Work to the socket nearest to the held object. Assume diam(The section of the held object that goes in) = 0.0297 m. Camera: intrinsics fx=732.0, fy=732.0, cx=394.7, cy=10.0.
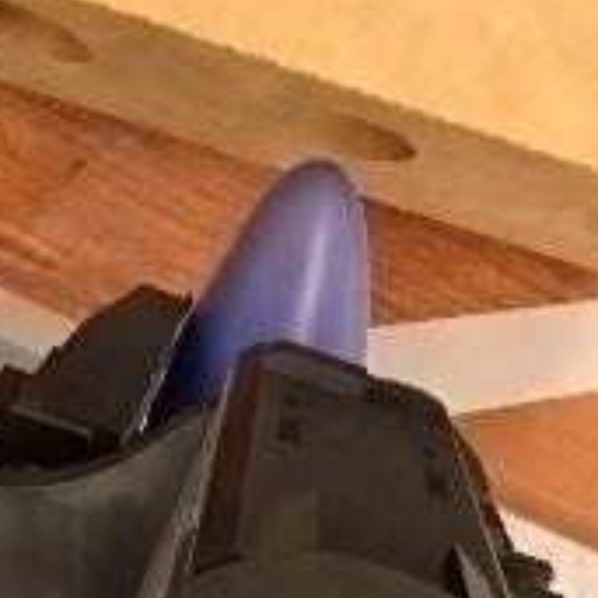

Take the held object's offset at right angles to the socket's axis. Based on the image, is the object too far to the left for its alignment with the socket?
Yes

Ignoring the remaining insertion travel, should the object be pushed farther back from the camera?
Yes.
